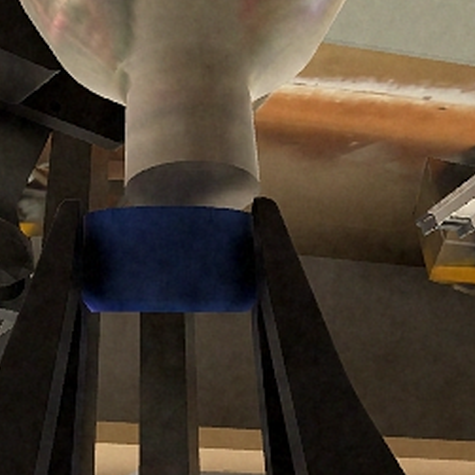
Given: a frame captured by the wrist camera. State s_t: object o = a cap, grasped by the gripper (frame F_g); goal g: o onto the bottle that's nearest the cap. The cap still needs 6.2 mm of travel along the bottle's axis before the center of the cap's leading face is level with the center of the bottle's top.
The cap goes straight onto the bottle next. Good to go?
No. Swing the cap's back end 16.3° towards the camera, pivoting on its leading end. Shift the cap 4.3 mm right and 3.9 mm away from the camera. Then slide it straight on.
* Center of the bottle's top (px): (191, 191)
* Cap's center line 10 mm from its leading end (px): (168, 278)
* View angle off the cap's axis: 83.2°
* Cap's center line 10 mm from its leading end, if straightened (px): (168, 275)
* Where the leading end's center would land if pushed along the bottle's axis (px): (167, 182)
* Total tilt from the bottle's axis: 16.3°
